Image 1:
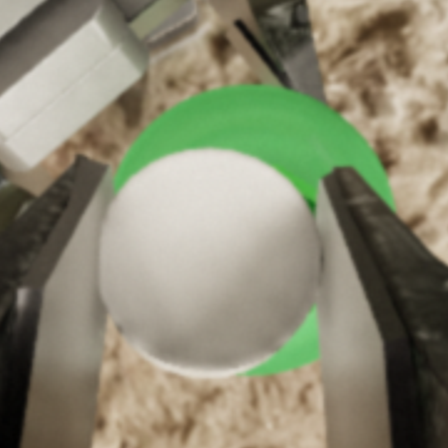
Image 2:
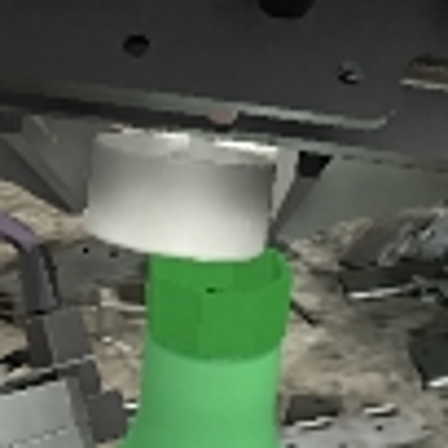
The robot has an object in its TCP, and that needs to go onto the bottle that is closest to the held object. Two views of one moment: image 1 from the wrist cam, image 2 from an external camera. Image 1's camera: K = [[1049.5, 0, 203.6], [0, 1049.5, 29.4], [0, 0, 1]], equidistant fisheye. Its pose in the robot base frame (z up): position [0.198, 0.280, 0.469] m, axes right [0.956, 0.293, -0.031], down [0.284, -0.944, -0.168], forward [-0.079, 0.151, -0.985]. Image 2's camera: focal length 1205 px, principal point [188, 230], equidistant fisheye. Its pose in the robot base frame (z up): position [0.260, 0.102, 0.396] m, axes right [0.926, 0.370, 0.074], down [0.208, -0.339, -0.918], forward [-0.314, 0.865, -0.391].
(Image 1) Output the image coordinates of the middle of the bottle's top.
[262, 246]
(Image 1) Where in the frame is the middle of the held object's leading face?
[206, 275]
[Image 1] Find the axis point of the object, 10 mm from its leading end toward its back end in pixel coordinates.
[208, 263]
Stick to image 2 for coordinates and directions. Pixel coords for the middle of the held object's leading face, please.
[172, 239]
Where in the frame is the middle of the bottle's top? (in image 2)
[220, 263]
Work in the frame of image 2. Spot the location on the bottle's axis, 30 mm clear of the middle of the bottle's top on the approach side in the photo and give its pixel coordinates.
[236, 89]
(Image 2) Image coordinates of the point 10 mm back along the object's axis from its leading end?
[180, 178]
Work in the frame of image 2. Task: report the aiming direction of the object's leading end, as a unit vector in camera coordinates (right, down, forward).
[-0.14, 0.98, 0.17]
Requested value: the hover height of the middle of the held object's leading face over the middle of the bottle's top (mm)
5.1
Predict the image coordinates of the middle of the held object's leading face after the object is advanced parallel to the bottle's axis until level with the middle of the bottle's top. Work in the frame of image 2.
[170, 268]
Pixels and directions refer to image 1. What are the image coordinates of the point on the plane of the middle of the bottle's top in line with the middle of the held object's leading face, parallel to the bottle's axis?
[207, 273]
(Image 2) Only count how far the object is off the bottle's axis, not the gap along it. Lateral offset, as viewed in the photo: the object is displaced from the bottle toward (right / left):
Left
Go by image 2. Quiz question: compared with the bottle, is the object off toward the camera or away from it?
Toward it
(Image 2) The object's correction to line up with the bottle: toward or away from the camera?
Away
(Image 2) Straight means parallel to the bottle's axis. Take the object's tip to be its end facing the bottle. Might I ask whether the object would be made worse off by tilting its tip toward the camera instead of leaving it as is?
Yes
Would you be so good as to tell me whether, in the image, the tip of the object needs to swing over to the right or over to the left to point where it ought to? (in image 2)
It needs to swing 4° over to the right.
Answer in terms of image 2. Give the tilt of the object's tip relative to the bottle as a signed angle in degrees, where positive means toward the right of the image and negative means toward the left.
-4°
